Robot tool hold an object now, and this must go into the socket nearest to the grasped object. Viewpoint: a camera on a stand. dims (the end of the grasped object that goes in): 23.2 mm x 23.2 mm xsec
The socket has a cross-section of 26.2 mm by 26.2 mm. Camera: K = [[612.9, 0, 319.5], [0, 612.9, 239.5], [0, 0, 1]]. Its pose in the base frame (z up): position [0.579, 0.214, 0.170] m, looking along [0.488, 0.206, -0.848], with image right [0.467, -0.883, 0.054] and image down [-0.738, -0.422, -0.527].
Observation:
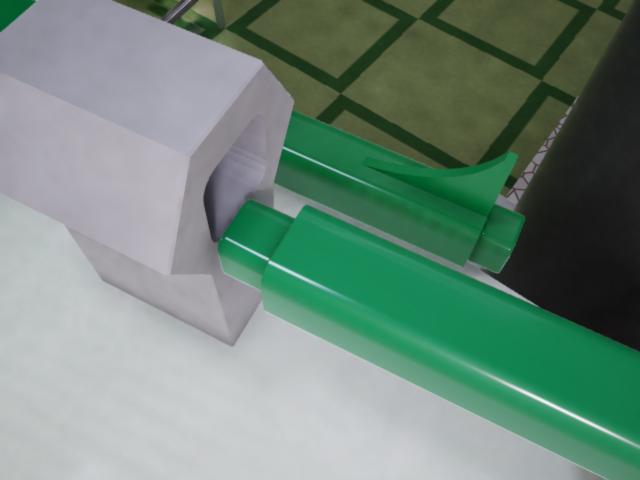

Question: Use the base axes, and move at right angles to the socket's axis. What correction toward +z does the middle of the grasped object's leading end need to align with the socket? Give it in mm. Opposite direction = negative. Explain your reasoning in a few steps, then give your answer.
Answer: Move toward the bottom of the picture ≈ -12.2 mm, along [-0.87, -0.02, -0.49]
Move further from the camera ≈ -8.3 mm, along [0.49, 0.01, -0.87]
z: -12.2 × -0.49 + -8.3 × -0.87 = 13.2 mm
Final answer: 13.2
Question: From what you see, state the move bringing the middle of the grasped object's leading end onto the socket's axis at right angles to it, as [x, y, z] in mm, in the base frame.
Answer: [6.5, 0.1, 13.2]
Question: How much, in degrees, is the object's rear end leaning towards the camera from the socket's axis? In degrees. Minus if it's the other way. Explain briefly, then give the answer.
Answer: If it were straight, the object would be seen about 71° from end-on
It's seen about 71° from end-on
Its rear end leans 71 - 71 = 0°
Final answer: 0
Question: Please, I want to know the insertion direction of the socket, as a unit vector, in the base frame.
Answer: [-0.02, 1.00, 0.00]
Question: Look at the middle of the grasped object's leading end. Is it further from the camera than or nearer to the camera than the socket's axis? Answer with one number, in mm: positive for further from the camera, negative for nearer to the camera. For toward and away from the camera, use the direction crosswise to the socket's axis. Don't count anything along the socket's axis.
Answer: 8.3
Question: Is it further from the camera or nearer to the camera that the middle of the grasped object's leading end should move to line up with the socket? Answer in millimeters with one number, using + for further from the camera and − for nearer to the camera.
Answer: -8.3
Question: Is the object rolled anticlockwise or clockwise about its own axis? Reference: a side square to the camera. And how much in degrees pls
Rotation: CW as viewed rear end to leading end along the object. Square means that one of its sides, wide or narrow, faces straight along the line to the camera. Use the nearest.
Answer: clockwise, 24°
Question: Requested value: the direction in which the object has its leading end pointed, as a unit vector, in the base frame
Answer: [-0.02, 1.00, -0.01]
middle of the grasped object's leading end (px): [235, 235]
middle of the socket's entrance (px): [238, 179]
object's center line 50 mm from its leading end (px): [426, 324]
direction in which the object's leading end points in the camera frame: [-0.89, -0.41, 0.20]
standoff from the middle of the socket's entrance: 2.3 mm
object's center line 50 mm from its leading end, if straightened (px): [425, 324]
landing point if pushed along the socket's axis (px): [227, 231]
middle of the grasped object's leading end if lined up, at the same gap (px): [246, 183]
